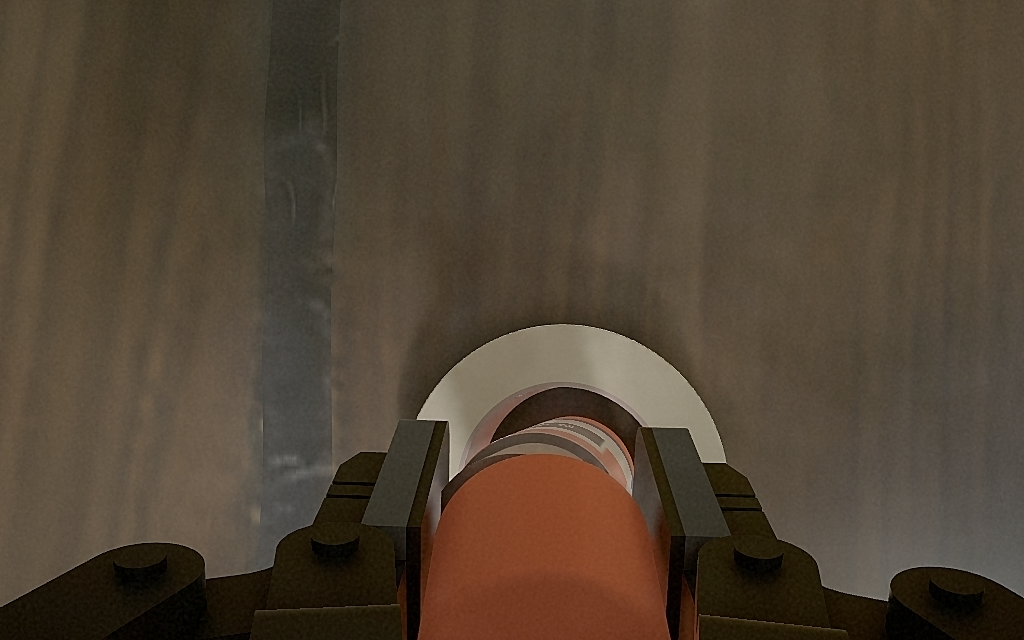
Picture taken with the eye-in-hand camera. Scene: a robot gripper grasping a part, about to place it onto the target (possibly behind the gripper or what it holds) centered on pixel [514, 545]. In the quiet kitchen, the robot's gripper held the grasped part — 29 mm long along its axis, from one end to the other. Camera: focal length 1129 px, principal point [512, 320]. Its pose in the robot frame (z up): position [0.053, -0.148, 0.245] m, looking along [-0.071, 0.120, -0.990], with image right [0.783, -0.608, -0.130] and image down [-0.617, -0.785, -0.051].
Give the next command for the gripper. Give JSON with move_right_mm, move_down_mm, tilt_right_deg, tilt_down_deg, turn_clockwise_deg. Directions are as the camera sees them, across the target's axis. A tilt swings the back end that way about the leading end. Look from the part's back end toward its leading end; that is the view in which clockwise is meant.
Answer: {"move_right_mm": -4.3, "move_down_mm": -0.1, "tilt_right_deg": -6, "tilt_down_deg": -19, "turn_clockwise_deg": 0}
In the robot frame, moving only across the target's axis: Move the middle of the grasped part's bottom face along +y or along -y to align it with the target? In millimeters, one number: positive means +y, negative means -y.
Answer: +2.7
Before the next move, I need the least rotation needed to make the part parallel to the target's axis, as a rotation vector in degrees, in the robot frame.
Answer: [-19, 7, 0]
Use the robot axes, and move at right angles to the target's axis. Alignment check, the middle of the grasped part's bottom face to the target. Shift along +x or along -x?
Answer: -x
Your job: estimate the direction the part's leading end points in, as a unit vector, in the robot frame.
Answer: [0.11, 0.32, -0.94]
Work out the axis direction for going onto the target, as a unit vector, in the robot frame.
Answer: [0.00, 0.00, -1.00]
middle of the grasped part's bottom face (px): [542, 554]
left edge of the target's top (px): [423, 543]
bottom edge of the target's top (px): [514, 639]
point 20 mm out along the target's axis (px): [491, 571]
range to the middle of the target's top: 15.0 cm
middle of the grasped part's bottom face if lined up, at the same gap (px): [508, 552]
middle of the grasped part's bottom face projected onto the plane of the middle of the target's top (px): [547, 546]
